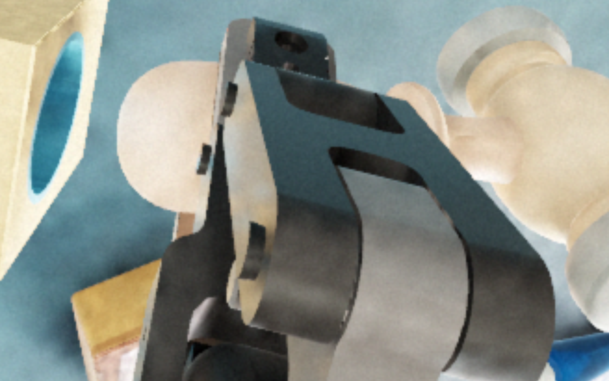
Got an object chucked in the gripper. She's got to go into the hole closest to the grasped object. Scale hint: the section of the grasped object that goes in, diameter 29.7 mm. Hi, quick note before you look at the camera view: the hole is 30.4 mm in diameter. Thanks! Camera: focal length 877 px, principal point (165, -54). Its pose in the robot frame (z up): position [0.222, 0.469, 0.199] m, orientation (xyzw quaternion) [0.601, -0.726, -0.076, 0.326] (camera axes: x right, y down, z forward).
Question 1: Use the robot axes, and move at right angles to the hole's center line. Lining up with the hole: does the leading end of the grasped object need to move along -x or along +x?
+x
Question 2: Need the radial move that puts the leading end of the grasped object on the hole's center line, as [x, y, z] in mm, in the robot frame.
[1.9, 0.6, 1.4]
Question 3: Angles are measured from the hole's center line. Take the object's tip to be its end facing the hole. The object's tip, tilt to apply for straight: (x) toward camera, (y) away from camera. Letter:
y
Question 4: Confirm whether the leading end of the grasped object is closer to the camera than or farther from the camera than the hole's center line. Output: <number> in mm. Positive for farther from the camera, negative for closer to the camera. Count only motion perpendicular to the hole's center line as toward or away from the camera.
2.4
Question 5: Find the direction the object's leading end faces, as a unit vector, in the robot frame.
[0.28, 0.93, -0.23]
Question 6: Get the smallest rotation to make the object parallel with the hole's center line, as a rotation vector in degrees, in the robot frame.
[-21, 8, 5]
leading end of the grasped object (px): (119, 131)
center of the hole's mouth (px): (58, 116)
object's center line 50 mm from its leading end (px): (351, 142)
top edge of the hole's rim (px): (77, 40)
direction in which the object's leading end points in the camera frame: [-0.96, -0.10, -0.25]
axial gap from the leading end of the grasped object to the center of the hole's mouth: 12.3 mm
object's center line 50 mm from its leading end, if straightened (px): (374, 193)
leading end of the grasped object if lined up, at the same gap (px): (118, 131)
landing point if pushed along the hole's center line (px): (60, 117)
